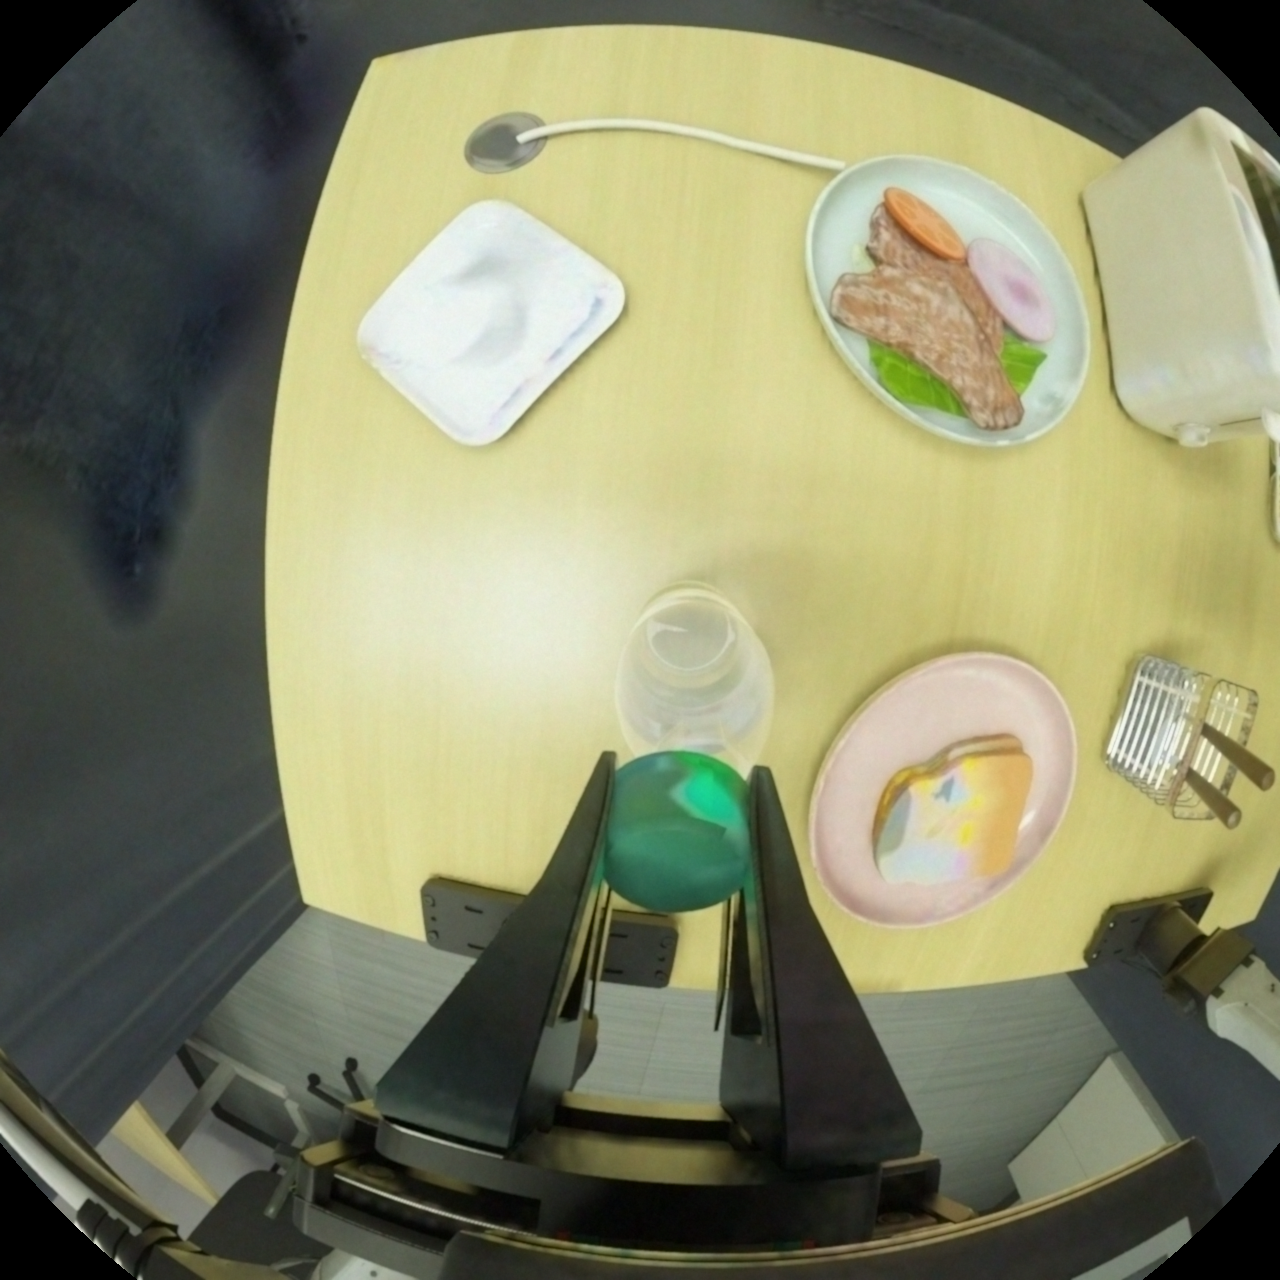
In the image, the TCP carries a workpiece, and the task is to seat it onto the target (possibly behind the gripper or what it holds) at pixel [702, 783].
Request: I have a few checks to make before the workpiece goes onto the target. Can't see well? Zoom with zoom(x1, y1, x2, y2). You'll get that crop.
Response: zoom(590, 620, 880, 910)
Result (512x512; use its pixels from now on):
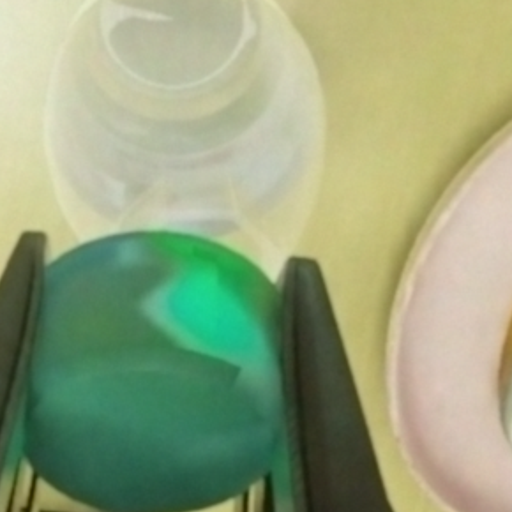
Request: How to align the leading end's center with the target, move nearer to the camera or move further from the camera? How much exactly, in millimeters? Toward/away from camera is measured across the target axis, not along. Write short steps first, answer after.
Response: Leading end at x=153, y=328, target at x=198, y=287
Gap along the axis ≈ 17.1 mm
Pushed straight on, it lands at x=154, y=270
Its miss has a component of 19.7 px nearer to the camera
Scale that way ≈ 6.54 px/mm
Offset = 19.7 / 6.54 = 3.0 mm
So: further, 3.0 mm
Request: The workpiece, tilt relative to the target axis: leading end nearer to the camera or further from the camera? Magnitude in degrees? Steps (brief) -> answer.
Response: Leading end at x=153, y=328
10 mm back along its center line: x=150, y=391
If it were straight, that would be at x=153, y=369
The difference has a component of 23.7 px further from the camera
At about 7.49 px/mm, that's 23.7 / 7.49 = 3.2 mm
Its rear end leans asin(3.2 / 10) = 19° that way, so its leading end points nearer to the camera
So: nearer, 19°
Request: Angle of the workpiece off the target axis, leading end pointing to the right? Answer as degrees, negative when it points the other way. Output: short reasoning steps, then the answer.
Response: Leading end at x=153, y=328
10 mm back along its center line: x=150, y=391
If it were straight, that would be at x=153, y=369
The difference has a component of 3.5 px to the left
At about 8.9 px/mm, that's 3.5 / 8.9 = 0.4 mm
Its rear end leans asin(0.4 / 10) = 2° that way, so its leading end points to the right
So: 2
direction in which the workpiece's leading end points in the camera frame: [0.08, -0.49, 0.87]
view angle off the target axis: 26°
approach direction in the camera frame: [0.07, -0.19, 0.98]
